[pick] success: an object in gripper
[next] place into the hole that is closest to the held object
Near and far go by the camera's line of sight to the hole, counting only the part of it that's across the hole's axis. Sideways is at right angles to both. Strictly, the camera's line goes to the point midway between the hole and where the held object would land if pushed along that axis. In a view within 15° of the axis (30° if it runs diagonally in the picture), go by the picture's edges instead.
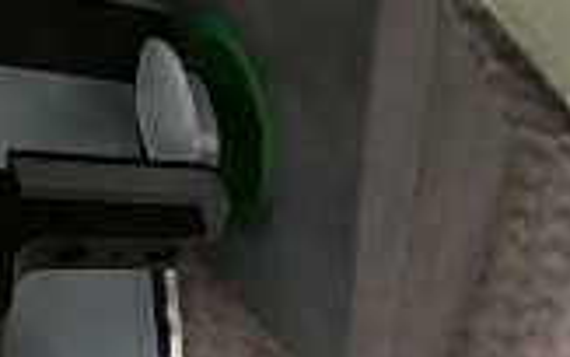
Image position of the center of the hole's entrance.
[224, 123]
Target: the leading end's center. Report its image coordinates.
[200, 127]
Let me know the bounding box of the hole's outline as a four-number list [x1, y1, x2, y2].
[187, 35, 263, 204]
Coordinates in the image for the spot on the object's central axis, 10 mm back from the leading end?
[149, 121]
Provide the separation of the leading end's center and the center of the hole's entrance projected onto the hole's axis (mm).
4
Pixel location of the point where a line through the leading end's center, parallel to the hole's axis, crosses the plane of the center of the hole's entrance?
[220, 128]
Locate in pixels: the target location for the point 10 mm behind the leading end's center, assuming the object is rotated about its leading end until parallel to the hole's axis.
[152, 125]
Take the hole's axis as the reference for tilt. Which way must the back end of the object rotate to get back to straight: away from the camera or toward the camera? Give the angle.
Toward the camera, 7°
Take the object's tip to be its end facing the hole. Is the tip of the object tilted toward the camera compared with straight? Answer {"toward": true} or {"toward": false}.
{"toward": true}
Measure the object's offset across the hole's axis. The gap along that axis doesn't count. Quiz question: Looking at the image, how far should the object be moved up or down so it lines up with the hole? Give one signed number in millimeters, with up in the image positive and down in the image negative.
+1 mm
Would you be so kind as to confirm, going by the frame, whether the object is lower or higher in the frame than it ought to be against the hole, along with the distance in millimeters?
Lower, 1 mm
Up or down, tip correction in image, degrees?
Up 4°
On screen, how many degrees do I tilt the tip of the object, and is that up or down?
4°, up
